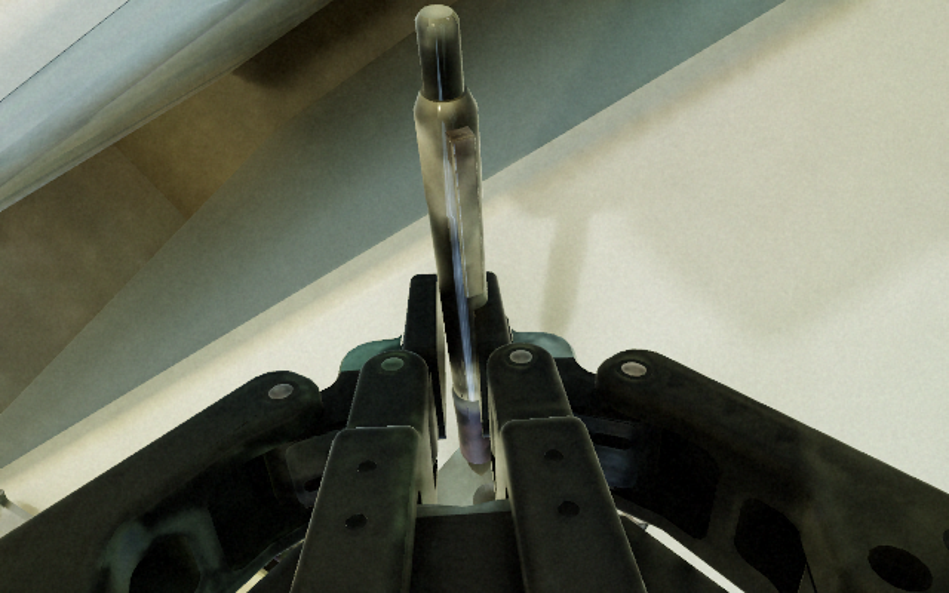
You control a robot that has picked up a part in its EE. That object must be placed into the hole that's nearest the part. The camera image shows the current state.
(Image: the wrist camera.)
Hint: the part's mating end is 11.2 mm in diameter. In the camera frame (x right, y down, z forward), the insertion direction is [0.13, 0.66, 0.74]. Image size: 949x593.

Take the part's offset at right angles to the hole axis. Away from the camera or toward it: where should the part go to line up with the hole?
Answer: Toward it
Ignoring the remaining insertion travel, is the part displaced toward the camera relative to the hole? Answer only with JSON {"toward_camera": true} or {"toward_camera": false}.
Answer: {"toward_camera": false}
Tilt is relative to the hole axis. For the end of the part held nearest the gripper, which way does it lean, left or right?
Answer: right
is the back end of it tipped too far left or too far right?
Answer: right
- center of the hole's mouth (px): (490, 499)
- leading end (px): (480, 471)
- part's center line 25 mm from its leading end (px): (477, 431)
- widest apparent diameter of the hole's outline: 35 px
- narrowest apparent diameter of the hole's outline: 34 px
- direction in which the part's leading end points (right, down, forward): [0.05, 0.67, 0.74]
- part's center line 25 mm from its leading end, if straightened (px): (470, 432)
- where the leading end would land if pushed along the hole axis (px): (487, 495)
